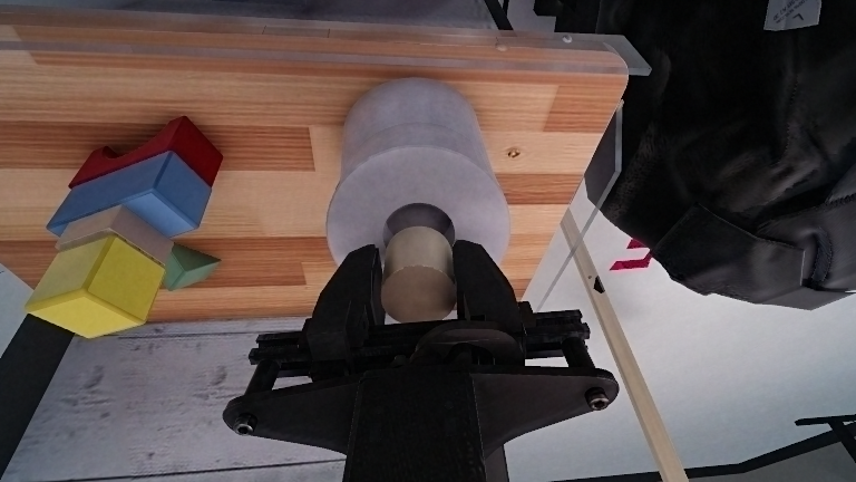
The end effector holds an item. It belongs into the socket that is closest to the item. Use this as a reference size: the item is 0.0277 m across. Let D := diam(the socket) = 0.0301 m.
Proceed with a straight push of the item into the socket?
Not yet. Shift the item 8.0 mm toward the viewer. Then guide it straight in.

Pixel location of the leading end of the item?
(418, 254)

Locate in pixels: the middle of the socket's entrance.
(418, 235)

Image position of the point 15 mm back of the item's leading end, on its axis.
(418, 274)

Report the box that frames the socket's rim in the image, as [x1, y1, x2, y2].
[382, 202, 454, 266]

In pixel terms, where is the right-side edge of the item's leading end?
(451, 254)

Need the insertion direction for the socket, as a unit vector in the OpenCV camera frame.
[-0.03, -0.50, 0.87]

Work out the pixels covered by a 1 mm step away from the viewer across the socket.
2.1

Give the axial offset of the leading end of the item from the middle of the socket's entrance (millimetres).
2.0 mm

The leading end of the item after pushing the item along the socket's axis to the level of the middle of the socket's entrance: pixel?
(418, 252)
